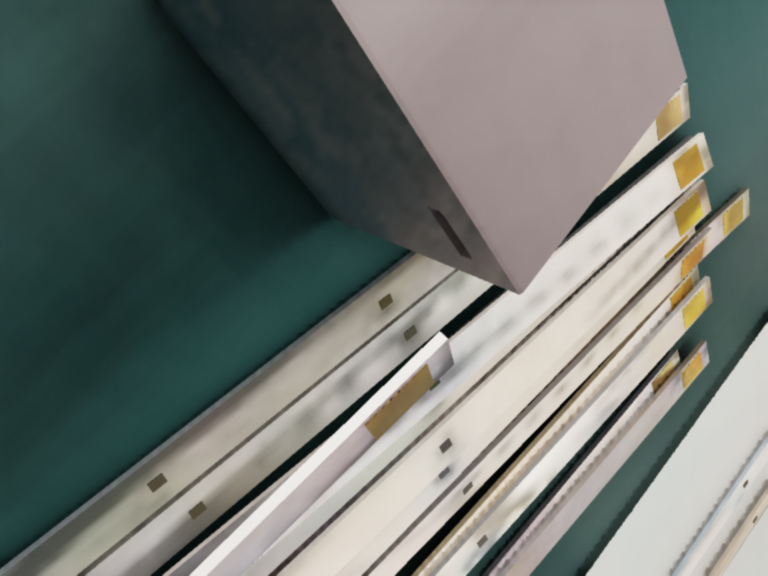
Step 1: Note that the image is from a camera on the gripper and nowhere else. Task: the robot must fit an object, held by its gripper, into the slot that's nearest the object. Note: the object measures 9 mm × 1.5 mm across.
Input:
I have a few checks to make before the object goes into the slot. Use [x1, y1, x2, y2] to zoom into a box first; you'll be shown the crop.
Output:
[270, 110, 700, 540]
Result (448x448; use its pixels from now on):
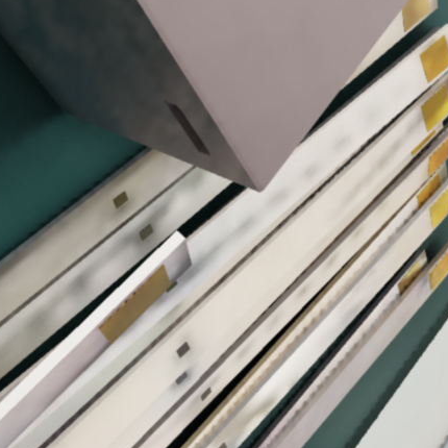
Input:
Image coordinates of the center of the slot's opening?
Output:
(188, 129)
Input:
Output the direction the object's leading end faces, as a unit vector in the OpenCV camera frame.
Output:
[0.72, -0.68, 0.17]
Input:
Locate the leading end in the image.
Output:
(184, 248)
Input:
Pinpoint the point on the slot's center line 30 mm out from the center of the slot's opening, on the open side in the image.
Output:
(34, 321)
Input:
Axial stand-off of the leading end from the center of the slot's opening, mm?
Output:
13.9 mm
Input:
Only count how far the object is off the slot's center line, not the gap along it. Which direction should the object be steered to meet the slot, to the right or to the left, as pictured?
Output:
It should be steered to the left.
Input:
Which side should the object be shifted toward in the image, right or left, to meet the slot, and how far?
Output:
Left, 8.2 mm
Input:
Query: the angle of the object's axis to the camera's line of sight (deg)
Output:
80
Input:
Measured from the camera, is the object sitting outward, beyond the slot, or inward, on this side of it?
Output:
Inward
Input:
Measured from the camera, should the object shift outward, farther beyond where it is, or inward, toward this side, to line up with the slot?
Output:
Outward
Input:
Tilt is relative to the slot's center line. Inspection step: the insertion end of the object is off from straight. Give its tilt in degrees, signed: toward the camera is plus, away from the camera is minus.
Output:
2°
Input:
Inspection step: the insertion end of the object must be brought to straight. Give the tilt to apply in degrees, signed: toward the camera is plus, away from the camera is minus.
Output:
-2°
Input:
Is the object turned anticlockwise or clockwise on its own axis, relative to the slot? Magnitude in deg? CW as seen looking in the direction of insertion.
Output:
26 degrees clockwise
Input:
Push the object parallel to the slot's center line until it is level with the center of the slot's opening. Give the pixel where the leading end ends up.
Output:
(257, 154)
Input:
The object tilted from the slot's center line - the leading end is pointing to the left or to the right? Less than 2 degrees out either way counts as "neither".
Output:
right
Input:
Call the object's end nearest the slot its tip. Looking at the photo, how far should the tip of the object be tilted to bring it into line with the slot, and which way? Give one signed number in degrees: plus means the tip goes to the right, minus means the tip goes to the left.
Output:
-8°
